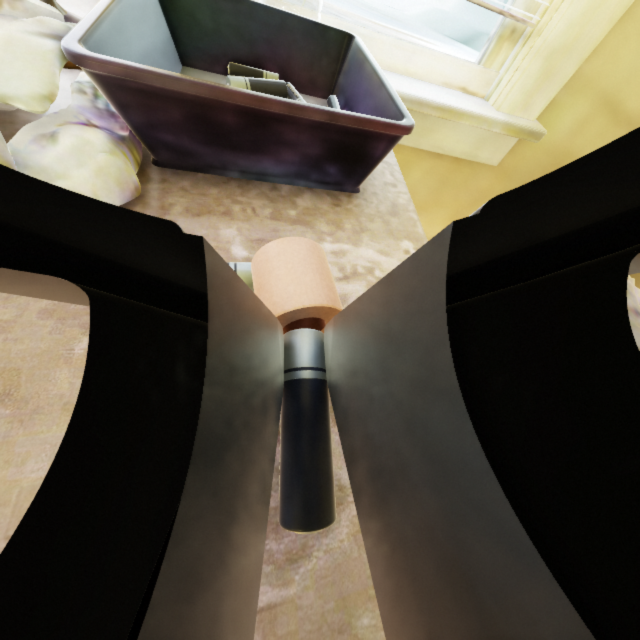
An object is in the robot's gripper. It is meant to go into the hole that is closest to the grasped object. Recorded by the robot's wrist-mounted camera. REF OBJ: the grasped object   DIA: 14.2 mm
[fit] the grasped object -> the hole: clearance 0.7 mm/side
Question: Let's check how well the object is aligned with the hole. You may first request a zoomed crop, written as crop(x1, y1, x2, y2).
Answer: crop(170, 240, 460, 530)
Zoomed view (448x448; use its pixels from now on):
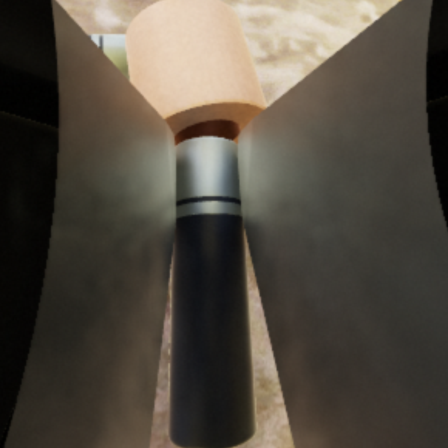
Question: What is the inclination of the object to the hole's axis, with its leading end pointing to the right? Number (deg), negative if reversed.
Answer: 10.6
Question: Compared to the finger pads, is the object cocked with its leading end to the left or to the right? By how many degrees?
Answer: 0.8° right
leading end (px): (206, 144)
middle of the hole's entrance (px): (207, 136)
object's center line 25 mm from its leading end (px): (209, 268)
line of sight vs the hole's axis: 65.7°
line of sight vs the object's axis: 67.7°
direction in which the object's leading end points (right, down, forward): [-0.05, -0.90, 0.43]
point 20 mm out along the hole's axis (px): (227, 226)
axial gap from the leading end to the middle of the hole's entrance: 2.4 mm
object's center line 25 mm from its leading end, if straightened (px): (234, 264)
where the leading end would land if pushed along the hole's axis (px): (204, 134)
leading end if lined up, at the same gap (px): (209, 146)
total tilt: 10.7°
